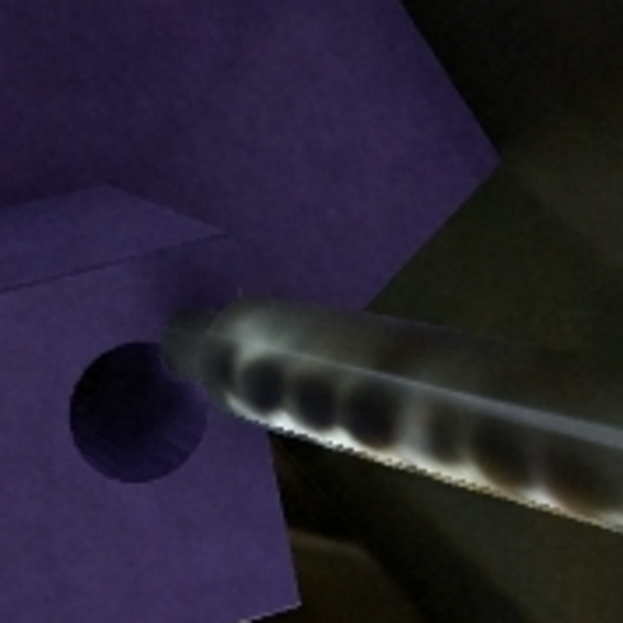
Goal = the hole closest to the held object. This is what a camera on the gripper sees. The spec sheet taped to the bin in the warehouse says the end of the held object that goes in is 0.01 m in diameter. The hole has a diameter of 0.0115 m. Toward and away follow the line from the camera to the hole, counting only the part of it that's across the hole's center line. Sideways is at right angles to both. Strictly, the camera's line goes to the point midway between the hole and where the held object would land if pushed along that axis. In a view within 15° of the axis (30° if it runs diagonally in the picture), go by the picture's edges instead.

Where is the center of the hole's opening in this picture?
(139, 412)

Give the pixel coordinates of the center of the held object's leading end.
(195, 343)

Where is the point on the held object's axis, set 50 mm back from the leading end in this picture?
(487, 414)

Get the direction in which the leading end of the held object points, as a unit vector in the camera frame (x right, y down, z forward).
[-0.47, -0.04, 0.88]

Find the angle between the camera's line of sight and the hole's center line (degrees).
19.3°

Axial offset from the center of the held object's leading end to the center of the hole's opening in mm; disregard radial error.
2 mm

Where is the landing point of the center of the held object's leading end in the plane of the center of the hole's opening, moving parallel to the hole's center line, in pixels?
(189, 340)

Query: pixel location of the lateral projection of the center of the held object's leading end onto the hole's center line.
(145, 416)

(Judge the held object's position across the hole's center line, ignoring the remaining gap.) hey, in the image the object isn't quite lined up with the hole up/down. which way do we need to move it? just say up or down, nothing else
down

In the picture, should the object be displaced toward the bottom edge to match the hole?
Yes

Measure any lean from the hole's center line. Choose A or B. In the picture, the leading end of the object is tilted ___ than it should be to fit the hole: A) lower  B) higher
A

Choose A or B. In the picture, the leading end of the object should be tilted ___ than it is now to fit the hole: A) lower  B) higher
B

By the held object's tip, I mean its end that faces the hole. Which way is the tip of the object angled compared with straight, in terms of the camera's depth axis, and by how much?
Toward the camera, 2.6°

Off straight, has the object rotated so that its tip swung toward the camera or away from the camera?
Toward the camera

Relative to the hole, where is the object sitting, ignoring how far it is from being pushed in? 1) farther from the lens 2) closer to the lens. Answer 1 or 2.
1

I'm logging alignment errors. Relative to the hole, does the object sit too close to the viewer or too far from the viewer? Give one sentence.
It sits too far from the viewer.
